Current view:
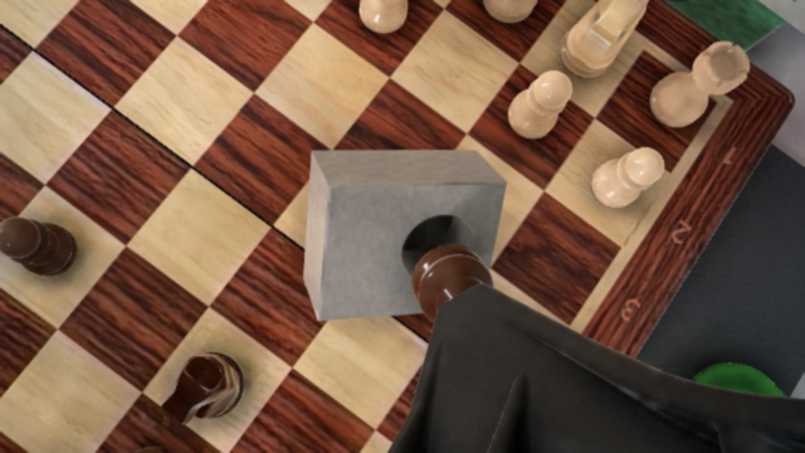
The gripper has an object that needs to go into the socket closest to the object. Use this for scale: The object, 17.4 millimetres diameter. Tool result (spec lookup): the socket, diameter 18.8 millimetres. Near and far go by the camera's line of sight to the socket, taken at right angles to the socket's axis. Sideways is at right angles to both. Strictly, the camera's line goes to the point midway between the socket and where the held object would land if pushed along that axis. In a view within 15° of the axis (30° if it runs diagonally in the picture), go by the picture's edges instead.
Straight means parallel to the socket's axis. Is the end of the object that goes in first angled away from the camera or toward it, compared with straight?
away

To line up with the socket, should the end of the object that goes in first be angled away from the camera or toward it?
toward

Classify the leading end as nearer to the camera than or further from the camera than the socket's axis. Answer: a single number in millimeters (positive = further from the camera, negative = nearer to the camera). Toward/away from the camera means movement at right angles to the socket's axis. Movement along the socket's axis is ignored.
0
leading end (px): [447, 277]
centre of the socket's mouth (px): [438, 249]
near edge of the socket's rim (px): [421, 222]
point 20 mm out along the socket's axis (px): [468, 294]
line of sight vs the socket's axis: 36°
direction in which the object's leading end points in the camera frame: [-0.23, -0.39, 0.89]
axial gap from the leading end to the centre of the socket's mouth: 11 mm
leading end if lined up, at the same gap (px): [453, 271]
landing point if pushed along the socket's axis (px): [432, 255]
